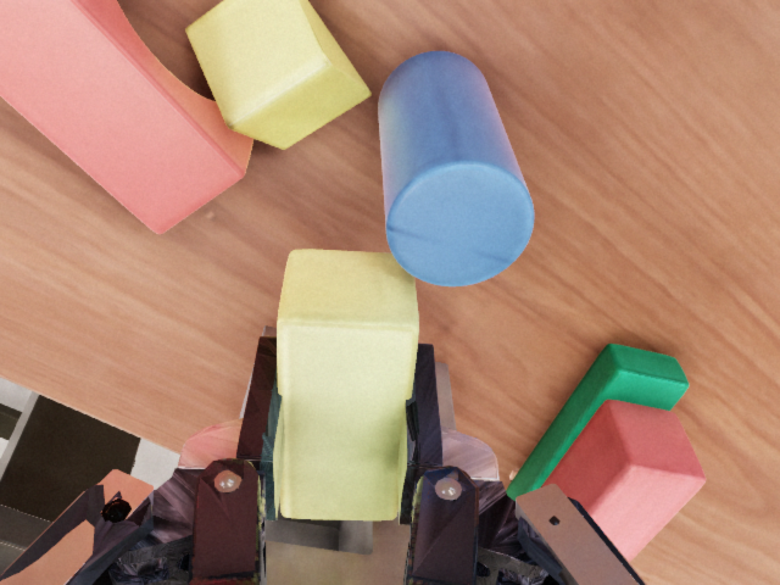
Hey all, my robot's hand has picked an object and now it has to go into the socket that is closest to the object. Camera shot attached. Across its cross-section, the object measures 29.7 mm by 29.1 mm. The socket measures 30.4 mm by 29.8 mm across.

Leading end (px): (340, 476)
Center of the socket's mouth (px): (319, 496)
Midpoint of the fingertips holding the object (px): (347, 367)
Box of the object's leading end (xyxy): [279, 434, 397, 523]
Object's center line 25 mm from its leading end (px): (344, 405)
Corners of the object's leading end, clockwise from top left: (290, 434), (394, 437), (397, 523), (279, 521)
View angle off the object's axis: 42°
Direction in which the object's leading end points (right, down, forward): [-0.07, 0.83, 0.55]
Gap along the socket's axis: 9.7 mm
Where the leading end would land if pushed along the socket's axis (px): (331, 497)
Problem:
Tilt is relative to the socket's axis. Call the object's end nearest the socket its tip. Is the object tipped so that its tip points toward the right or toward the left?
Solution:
Its tip points toward the right.
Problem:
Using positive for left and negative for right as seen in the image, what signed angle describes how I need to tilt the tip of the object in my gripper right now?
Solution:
14°
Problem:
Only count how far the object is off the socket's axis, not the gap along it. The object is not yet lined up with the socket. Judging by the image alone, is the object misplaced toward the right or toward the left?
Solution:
Toward the right
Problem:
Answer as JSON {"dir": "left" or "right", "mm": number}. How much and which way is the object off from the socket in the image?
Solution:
{"dir": "right", "mm": 3.1}
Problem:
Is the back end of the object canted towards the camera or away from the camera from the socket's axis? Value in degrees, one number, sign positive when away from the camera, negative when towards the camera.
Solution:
1
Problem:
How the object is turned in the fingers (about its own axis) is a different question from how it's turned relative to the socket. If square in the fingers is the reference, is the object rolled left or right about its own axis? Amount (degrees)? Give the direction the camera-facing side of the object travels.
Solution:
1° right
